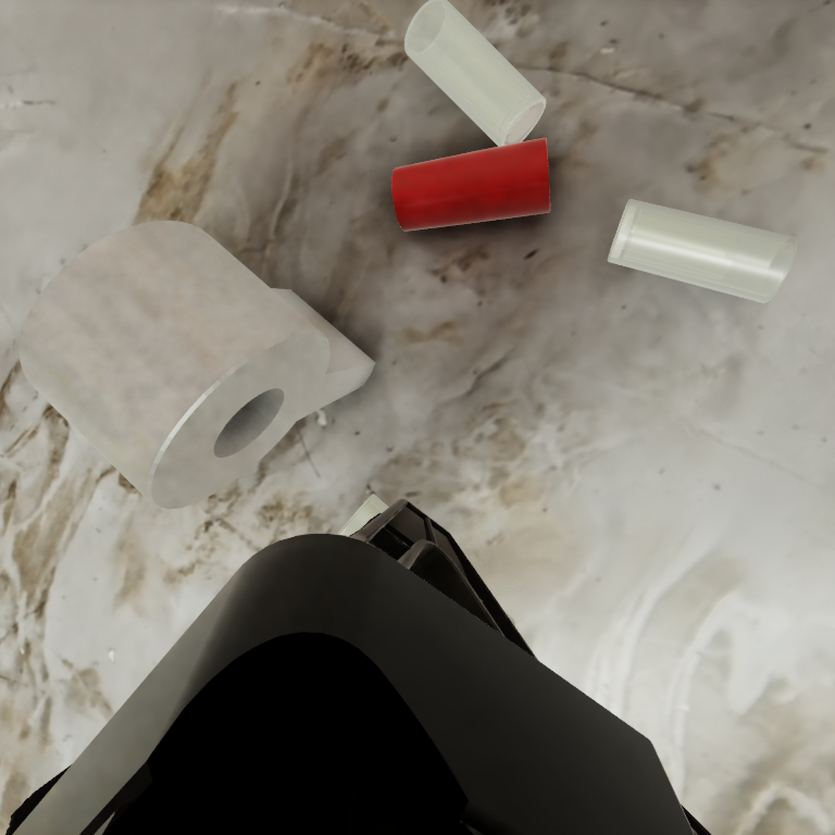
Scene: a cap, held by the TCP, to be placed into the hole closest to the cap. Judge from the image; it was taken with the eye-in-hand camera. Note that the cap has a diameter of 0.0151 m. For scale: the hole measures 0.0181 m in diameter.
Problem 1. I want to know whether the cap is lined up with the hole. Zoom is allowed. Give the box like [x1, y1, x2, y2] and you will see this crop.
[100, 310, 400, 610]
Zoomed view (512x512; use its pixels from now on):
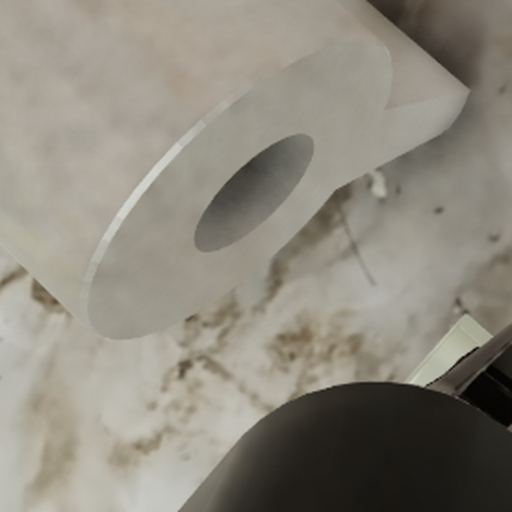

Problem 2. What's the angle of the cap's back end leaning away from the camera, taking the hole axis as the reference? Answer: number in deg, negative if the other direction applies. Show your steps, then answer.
If it were straight, the cap would be seen about 84° from end-on
It's seen about 91° from end-on
Its back end leans 91 - 84 = 7° farther from the camera, so its leading end points closer to the camera
Answer: 7

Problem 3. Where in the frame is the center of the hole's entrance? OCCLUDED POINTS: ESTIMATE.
(256, 193)

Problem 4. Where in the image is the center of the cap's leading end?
(421, 364)

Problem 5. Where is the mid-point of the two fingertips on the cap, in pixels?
(496, 420)

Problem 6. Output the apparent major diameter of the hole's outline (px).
159

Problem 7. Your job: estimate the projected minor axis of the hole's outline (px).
55

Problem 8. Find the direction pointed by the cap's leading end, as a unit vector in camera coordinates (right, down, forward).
[-0.75, -0.66, 0.01]

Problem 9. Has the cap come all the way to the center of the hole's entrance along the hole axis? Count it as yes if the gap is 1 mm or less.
No

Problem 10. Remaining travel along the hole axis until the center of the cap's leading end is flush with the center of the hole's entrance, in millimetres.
27.6 mm

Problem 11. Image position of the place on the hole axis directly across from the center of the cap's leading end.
(430, 353)

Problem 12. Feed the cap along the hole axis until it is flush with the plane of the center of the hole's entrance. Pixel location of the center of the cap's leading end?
(247, 203)
